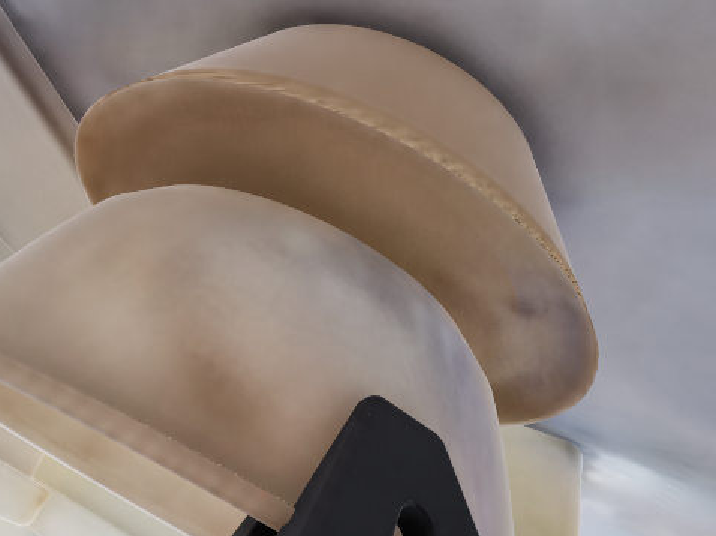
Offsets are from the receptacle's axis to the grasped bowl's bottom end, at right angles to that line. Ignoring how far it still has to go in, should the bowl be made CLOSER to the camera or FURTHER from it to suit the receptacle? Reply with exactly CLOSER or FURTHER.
CLOSER

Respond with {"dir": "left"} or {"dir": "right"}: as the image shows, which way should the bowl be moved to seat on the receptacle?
{"dir": "right"}

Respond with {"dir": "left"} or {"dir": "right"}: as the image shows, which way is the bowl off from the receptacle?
{"dir": "left"}
